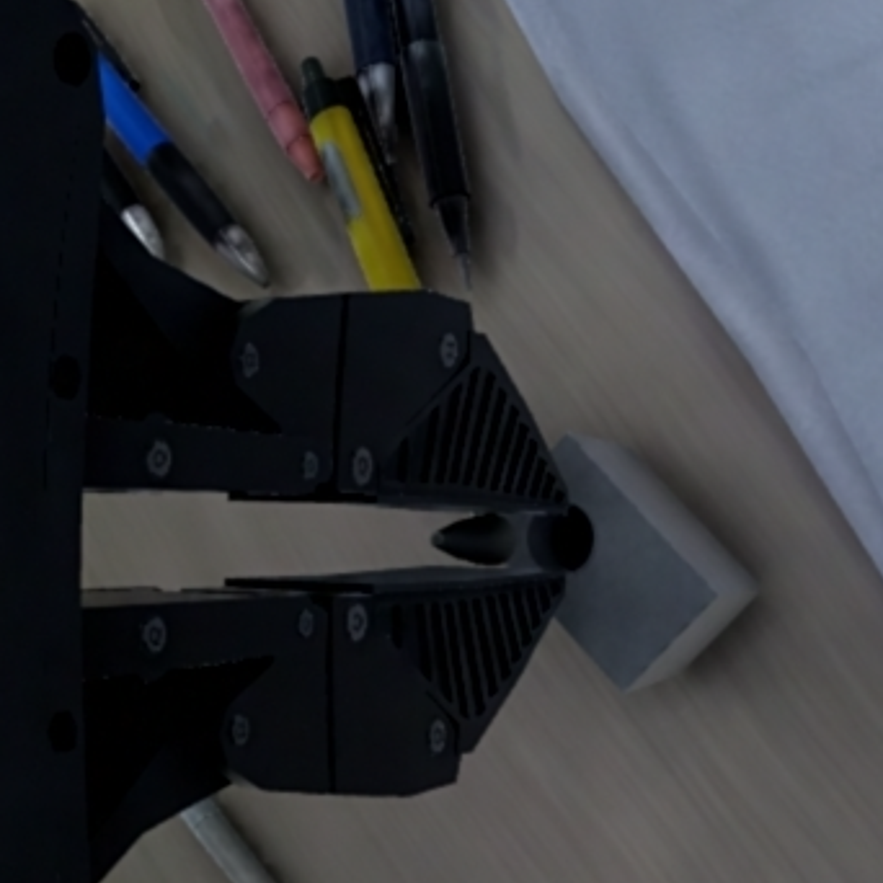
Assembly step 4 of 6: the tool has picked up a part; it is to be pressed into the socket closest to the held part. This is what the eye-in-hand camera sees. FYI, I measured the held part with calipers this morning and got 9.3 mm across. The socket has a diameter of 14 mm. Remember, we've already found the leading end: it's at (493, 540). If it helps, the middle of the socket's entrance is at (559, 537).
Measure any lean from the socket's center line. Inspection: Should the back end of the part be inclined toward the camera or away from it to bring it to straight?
The back end should be inclined 3° toward the camera.

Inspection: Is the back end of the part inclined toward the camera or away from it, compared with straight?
The back end is inclined 3° away from the camera.

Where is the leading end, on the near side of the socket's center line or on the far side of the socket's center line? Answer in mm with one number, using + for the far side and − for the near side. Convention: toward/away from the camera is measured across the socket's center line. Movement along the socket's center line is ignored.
6.4

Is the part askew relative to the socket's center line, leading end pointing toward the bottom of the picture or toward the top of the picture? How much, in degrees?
0°

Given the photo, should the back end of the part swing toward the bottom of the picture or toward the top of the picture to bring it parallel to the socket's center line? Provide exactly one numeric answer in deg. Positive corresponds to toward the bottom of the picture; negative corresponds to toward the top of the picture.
0
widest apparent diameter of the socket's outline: 74 px
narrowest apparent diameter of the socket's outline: 67 px
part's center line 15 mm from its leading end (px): (451, 539)
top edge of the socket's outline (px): (560, 500)
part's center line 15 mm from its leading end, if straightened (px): (455, 540)
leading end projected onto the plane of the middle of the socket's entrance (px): (529, 540)
